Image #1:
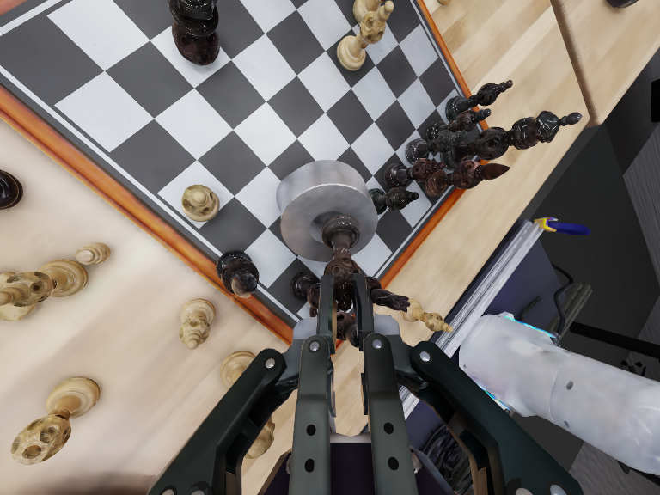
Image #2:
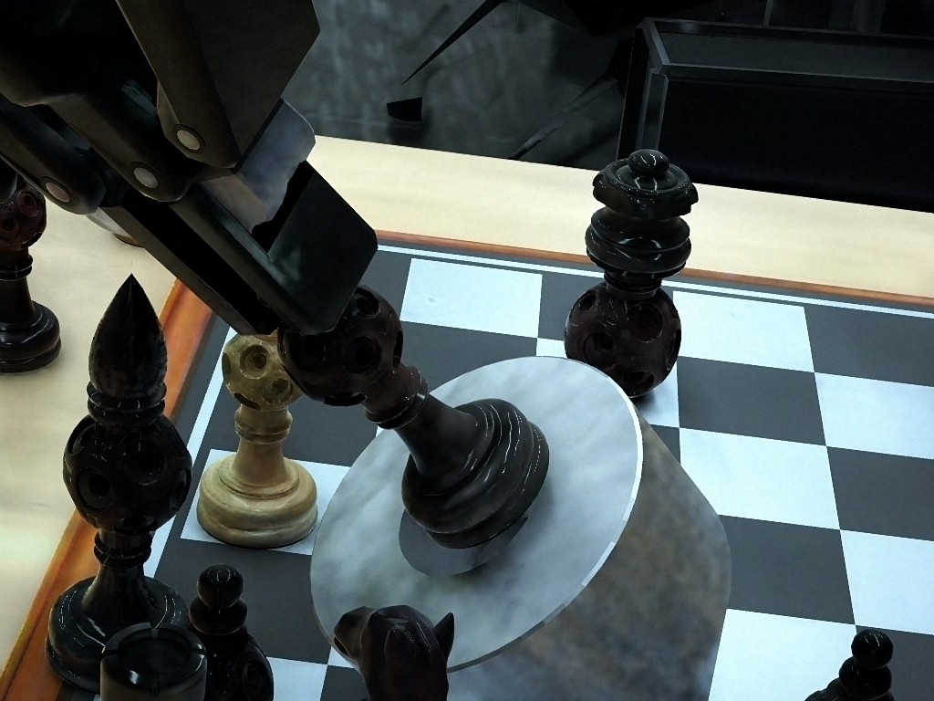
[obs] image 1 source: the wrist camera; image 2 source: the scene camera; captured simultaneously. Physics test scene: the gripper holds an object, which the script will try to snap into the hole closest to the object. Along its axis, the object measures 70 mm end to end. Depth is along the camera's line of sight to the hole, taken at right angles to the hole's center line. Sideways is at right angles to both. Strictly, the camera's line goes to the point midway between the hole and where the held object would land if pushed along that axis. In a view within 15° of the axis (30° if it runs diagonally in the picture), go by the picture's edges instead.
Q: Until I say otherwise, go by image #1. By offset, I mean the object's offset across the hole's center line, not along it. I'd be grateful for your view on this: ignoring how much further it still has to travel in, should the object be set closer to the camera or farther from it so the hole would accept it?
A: farther

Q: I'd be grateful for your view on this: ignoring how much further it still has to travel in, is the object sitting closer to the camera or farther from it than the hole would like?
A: closer

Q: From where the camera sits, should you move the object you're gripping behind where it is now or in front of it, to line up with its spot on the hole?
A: Behind

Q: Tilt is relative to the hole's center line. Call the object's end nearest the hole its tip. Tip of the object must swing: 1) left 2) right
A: 1

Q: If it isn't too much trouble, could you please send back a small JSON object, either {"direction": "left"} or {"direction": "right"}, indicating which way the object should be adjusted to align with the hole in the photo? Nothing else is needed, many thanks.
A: {"direction": "left"}
